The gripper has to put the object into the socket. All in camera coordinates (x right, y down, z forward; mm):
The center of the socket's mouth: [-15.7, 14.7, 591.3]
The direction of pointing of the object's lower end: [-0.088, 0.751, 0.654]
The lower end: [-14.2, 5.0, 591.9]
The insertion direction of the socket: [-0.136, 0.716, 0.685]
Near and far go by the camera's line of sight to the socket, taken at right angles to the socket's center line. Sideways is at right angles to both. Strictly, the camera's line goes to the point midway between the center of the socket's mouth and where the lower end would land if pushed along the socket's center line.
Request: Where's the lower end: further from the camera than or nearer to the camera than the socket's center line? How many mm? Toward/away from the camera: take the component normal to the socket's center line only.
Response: 7.2 mm further
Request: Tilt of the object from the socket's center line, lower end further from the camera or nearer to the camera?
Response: Nearer
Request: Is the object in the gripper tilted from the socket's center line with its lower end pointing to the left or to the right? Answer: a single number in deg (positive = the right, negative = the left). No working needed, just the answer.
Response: 3
